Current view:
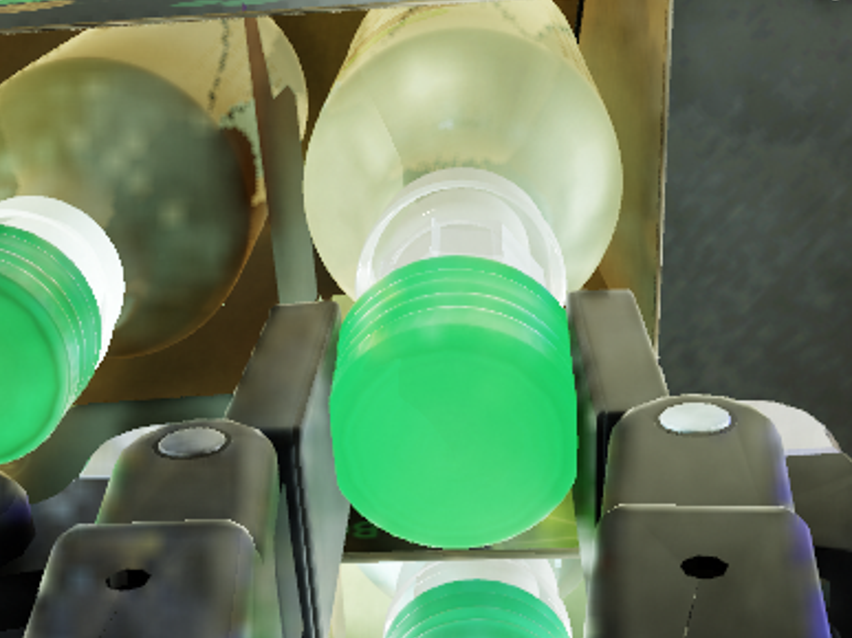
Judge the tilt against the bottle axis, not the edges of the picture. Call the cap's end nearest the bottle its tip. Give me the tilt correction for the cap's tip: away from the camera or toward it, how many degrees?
Away from the camera, 7.7°

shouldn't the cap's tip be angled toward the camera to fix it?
no

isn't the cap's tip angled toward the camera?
yes
